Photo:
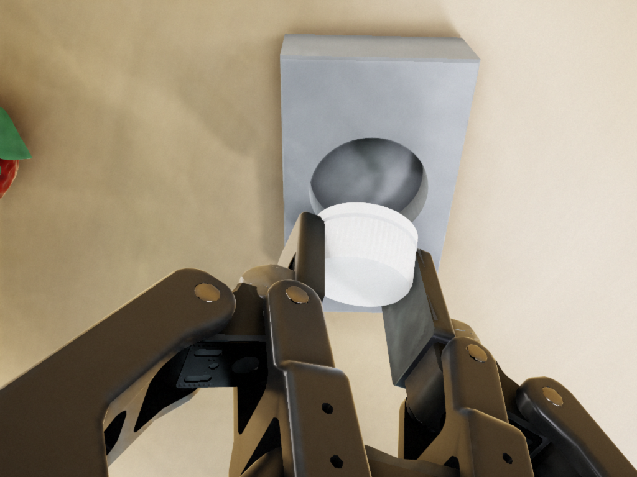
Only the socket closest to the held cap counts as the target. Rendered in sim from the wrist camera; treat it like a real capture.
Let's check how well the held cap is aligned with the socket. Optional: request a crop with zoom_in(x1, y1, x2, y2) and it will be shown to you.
zoom_in(250, 110, 490, 350)
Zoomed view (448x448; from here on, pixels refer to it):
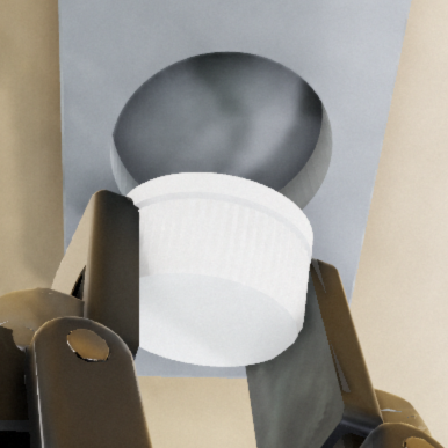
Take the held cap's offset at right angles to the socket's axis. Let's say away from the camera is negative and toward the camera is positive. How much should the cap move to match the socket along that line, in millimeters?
+7 mm
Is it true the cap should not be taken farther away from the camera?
Yes
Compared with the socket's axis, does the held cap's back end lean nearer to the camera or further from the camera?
Further
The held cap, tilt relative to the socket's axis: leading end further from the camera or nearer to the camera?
Nearer
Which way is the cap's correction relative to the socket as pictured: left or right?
Right
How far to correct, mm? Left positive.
-3 mm
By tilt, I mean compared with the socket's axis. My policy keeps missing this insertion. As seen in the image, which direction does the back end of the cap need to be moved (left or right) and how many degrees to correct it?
Right, 13 degrees
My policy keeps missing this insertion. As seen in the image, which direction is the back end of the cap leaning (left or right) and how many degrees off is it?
Left, 13 degrees
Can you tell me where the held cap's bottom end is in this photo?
(213, 230)
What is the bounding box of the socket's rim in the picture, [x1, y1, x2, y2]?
[110, 51, 331, 243]
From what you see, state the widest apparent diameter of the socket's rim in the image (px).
222
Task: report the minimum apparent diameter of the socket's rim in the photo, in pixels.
190
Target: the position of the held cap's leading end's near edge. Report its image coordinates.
(195, 171)
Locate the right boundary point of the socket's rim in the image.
(332, 138)
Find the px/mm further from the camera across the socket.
5.2
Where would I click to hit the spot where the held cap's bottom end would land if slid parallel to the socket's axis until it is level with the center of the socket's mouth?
(208, 191)
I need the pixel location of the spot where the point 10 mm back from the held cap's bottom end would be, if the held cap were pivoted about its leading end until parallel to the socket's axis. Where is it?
(217, 268)
